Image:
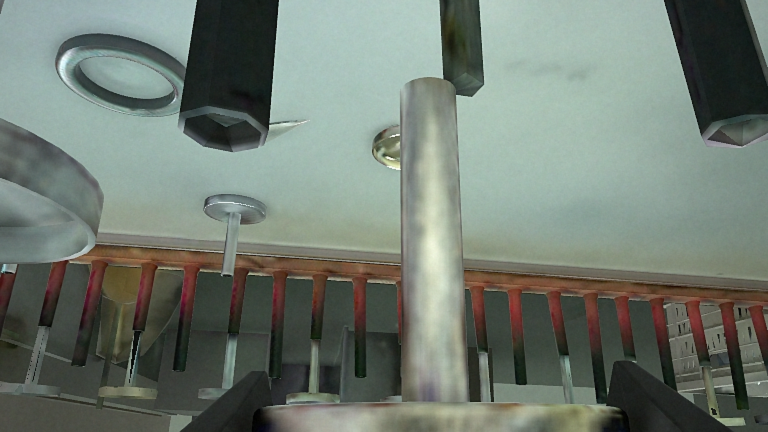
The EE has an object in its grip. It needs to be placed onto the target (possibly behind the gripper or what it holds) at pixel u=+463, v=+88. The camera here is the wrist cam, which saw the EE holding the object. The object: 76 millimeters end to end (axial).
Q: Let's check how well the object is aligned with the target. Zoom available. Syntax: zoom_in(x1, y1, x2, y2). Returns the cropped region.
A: zoom_in(320, 10, 490, 180)
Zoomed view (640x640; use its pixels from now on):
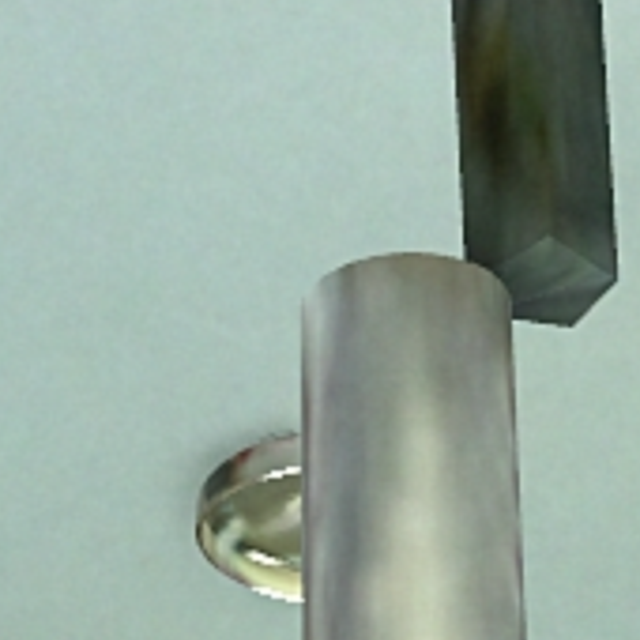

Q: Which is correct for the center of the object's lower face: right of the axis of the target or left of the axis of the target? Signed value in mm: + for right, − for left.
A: -7.9

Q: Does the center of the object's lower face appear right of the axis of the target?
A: no

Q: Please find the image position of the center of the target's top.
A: (541, 294)

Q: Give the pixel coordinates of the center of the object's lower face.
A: (405, 311)

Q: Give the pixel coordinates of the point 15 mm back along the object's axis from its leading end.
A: (411, 542)

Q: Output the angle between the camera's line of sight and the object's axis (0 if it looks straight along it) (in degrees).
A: 58°

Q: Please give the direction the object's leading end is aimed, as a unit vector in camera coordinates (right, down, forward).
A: [0.00, -0.94, 0.34]

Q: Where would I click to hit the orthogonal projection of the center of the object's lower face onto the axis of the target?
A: (541, 308)

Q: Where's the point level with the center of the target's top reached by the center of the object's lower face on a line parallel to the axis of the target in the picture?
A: (405, 298)

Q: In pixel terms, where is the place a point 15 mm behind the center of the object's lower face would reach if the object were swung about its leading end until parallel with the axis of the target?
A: (404, 541)
